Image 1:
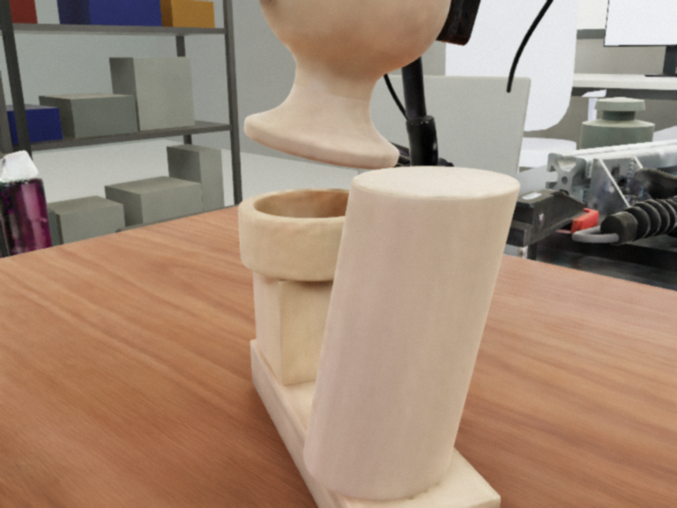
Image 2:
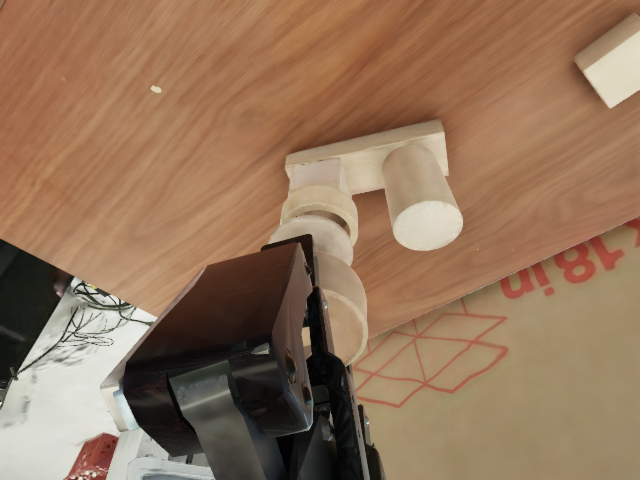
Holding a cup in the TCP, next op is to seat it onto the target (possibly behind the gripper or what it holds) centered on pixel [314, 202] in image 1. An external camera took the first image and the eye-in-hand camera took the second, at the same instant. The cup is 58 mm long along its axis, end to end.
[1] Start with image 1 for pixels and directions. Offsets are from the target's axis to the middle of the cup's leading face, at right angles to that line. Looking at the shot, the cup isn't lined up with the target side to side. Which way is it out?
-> Right
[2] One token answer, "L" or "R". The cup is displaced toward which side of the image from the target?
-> R
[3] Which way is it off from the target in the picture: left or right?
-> Right
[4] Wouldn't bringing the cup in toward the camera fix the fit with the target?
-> Yes
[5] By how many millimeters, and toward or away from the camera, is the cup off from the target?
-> 3.8 mm away from the camera.
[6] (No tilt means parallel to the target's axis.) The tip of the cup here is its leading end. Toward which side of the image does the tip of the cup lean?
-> Left
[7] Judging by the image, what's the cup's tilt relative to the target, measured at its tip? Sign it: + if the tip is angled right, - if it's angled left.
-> -13°
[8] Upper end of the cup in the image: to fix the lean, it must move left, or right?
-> left
